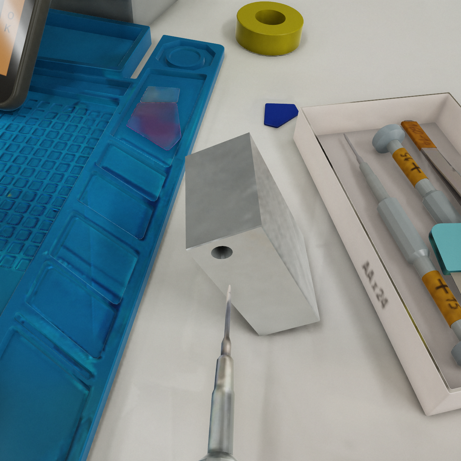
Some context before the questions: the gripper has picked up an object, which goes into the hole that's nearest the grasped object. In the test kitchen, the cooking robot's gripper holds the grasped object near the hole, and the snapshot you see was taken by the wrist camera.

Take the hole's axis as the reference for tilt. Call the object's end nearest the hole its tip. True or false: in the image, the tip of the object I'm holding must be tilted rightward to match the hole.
False
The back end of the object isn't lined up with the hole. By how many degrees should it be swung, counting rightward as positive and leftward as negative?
+6°
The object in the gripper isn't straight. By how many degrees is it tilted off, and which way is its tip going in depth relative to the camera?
2°, tip away from the camera
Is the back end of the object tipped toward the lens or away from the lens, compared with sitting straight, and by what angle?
Toward the lens, 2°
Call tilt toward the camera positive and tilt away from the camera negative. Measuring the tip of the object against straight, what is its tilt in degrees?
-2°
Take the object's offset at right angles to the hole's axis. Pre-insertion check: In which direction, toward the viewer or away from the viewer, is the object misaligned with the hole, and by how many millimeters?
Away from the viewer, 3.9 mm
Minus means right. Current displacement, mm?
-1.8 mm
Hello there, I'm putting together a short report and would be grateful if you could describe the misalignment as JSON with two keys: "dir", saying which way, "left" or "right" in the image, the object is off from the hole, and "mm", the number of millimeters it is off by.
{"dir": "right", "mm": 1.8}
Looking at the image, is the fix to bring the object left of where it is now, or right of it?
The fix is to bring it left.
